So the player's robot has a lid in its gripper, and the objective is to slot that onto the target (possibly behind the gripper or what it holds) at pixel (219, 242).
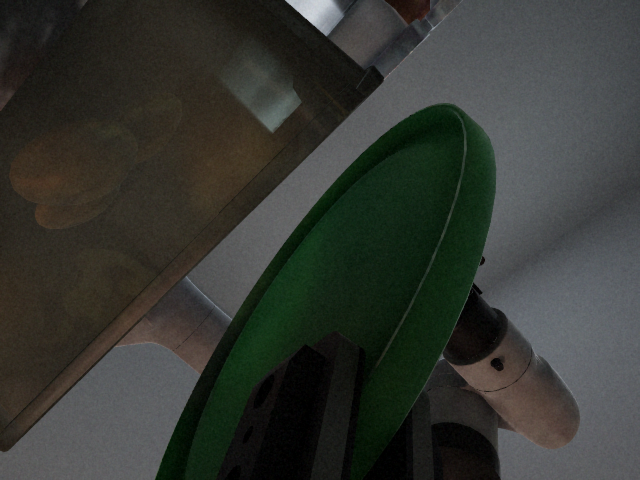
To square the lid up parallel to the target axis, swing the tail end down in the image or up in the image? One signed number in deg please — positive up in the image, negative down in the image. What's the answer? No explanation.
-9
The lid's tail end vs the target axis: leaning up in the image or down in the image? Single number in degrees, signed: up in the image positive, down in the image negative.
9
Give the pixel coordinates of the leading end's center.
x=287, y=290
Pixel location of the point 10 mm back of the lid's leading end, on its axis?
x=305, y=302
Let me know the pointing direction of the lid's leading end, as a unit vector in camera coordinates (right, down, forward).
[-0.79, -0.57, -0.21]
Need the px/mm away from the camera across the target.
0.0
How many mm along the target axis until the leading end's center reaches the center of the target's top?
35.8 mm
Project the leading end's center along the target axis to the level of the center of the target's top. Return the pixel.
x=228, y=233
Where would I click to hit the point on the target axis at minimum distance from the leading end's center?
x=274, y=295
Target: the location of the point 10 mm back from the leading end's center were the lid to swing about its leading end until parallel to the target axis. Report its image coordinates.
x=303, y=305
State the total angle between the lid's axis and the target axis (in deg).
9
